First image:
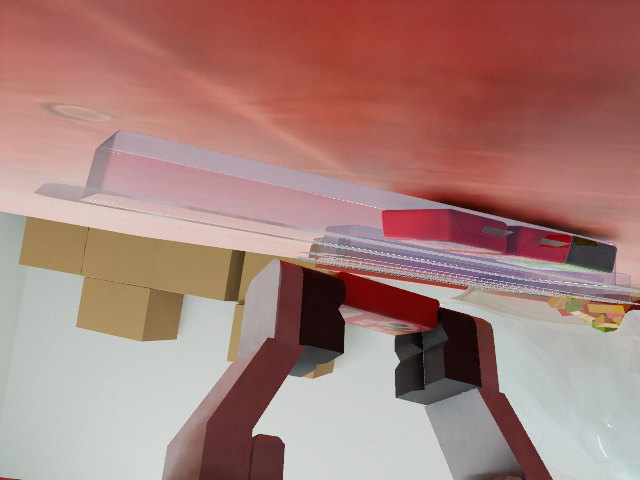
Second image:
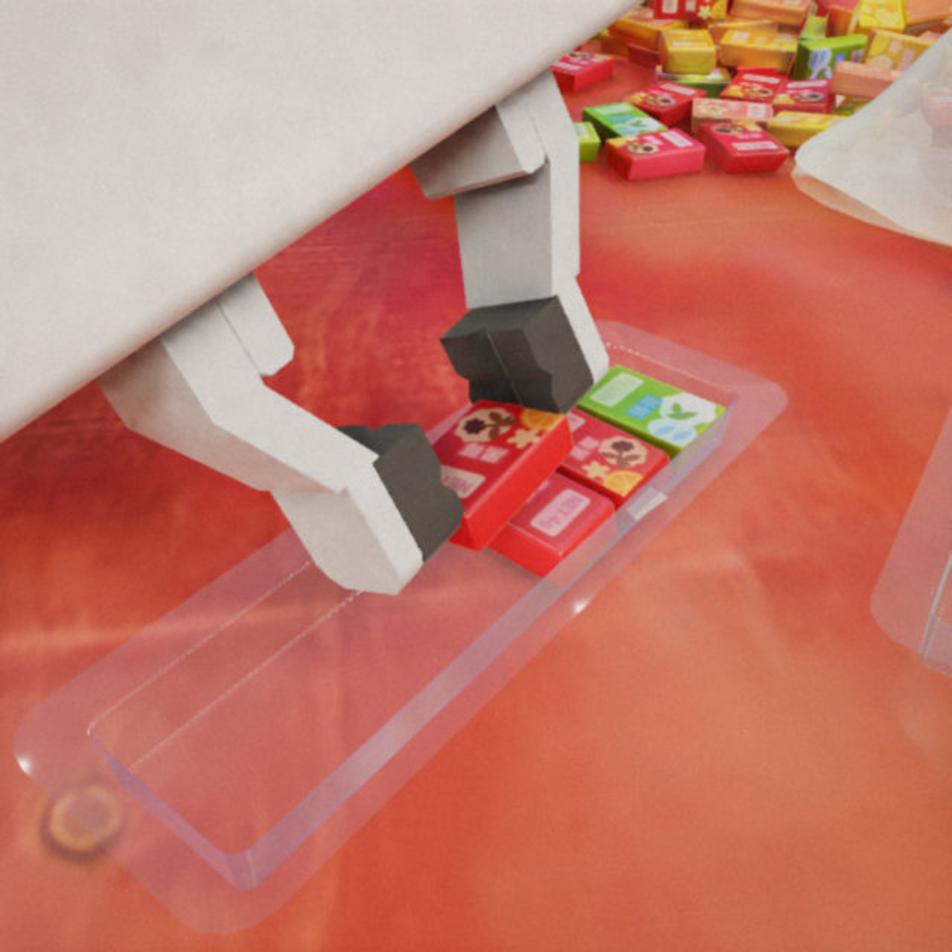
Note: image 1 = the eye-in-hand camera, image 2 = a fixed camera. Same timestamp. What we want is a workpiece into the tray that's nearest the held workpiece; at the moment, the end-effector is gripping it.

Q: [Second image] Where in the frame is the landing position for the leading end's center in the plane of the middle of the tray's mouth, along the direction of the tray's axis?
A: (485, 532)
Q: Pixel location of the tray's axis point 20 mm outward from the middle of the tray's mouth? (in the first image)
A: (366, 340)
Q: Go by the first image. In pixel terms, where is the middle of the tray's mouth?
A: (379, 249)
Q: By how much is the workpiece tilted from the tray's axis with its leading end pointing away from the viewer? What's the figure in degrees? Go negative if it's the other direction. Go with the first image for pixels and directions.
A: 15.0
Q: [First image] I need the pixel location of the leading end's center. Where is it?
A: (372, 290)
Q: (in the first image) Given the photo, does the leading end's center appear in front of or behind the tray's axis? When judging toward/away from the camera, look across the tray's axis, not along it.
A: Behind
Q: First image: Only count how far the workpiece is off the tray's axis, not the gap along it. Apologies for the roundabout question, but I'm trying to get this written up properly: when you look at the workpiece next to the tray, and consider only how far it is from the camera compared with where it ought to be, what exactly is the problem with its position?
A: It's too far from the camera
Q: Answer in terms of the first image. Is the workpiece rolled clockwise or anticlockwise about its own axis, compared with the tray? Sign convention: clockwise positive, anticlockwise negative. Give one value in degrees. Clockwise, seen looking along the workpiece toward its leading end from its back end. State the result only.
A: -2.1
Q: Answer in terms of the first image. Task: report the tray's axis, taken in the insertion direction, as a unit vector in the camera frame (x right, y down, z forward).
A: [0.15, -0.99, 0.05]
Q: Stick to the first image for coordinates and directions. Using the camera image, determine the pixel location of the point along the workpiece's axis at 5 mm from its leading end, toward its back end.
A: (369, 312)
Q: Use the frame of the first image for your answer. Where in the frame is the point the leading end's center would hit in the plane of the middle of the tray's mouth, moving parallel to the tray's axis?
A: (378, 249)
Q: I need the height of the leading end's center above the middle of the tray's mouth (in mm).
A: 9.0
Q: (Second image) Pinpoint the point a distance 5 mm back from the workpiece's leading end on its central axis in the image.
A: (478, 461)
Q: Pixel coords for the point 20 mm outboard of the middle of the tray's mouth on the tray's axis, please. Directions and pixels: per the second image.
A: (475, 427)
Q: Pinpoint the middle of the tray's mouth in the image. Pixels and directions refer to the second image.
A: (474, 531)
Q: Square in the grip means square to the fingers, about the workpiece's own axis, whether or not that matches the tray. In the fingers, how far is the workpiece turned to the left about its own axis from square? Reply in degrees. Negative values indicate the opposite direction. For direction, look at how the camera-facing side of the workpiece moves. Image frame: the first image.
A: -0.1
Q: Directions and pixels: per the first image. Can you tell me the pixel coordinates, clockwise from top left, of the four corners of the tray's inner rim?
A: (79, 200), (101, 193), (621, 289), (531, 280)
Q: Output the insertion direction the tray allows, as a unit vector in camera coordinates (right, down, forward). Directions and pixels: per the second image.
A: [-0.01, 0.78, 0.63]
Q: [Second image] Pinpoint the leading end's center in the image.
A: (486, 488)
